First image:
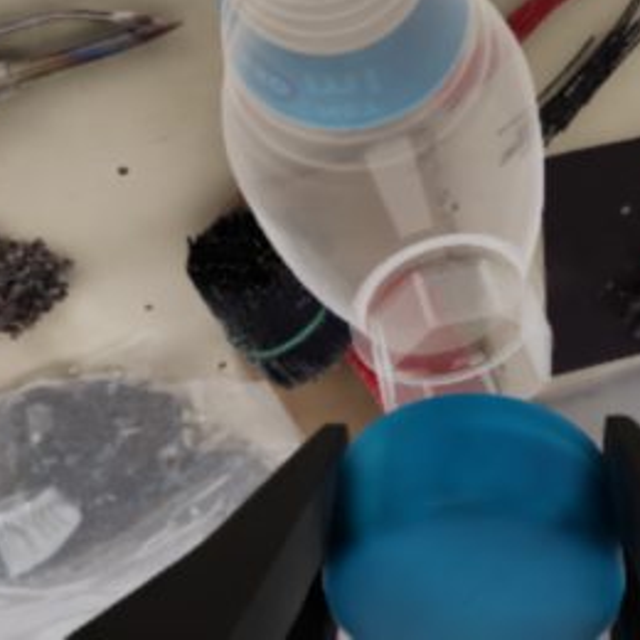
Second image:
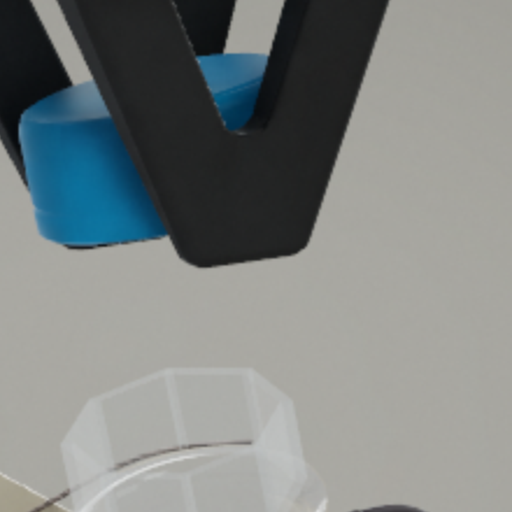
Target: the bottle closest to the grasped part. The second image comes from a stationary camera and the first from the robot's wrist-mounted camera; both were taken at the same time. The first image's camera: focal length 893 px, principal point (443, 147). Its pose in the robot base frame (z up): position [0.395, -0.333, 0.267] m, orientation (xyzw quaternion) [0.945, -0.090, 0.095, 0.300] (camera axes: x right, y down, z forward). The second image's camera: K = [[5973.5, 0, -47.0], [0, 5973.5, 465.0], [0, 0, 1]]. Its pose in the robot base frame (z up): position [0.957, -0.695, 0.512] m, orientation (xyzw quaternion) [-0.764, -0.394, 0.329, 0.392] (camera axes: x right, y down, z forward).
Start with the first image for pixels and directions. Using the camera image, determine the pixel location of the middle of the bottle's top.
(468, 375)
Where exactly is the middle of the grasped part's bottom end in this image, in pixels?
(472, 490)
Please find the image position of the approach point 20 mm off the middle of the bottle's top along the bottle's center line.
(508, 493)
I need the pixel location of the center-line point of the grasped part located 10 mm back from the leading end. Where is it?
(473, 566)
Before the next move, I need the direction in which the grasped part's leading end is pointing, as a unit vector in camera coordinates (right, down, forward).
[0.02, -0.50, 0.87]
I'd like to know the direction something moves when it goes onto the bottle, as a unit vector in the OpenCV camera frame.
[-0.23, -0.55, 0.80]
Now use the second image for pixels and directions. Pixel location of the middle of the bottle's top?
(175, 422)
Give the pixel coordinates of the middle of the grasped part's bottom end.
(177, 206)
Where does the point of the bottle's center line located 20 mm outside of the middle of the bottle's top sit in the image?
(144, 271)
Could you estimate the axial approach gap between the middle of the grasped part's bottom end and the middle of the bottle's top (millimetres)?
23.4 mm
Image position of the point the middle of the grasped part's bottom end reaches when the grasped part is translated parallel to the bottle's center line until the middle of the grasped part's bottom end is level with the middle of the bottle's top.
(212, 382)
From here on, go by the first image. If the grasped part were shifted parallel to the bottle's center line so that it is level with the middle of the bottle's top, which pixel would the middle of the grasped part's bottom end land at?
(429, 347)
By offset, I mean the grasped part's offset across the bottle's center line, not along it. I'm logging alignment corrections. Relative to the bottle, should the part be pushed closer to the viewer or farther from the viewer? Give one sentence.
It should be pushed farther from the viewer.
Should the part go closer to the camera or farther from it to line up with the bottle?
Farther
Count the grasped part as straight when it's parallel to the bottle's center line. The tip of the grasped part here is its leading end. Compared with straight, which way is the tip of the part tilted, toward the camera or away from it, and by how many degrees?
Away from the camera, 7.8°
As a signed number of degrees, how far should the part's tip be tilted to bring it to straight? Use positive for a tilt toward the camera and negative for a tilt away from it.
+7.8°
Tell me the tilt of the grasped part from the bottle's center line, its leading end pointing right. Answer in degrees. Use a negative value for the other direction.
13.4
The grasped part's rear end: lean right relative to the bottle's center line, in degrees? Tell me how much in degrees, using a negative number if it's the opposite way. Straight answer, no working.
-13.4
